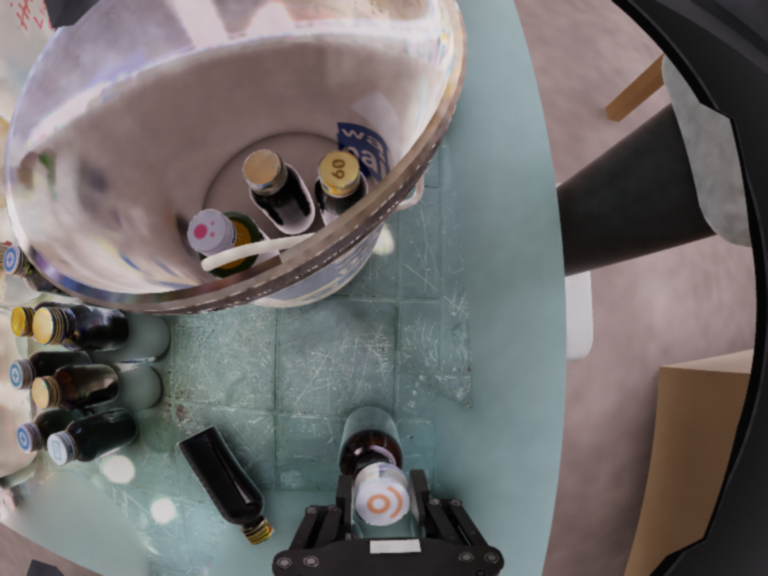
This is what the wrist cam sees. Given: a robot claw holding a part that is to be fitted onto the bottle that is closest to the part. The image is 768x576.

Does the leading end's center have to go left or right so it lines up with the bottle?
left

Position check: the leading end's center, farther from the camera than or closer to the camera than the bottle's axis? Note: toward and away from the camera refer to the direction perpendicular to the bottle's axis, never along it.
closer

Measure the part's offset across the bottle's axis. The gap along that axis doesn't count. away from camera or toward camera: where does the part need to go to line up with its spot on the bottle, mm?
away from camera, 1.9 mm

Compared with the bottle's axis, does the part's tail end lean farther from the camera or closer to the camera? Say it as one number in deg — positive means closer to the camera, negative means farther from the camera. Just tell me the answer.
0

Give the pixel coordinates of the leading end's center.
x=380, y=487

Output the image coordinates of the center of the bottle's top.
x=375, y=481

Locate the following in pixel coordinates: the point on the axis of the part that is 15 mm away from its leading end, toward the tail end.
x=381, y=498

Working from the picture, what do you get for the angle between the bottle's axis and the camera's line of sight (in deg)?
24

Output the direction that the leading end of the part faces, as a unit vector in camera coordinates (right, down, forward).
[-0.06, 0.11, 0.99]

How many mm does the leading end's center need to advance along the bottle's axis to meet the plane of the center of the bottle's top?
12.6 mm

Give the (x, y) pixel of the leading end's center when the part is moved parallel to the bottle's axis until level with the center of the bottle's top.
x=379, y=478

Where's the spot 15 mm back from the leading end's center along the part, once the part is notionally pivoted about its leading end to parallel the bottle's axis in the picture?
x=381, y=498
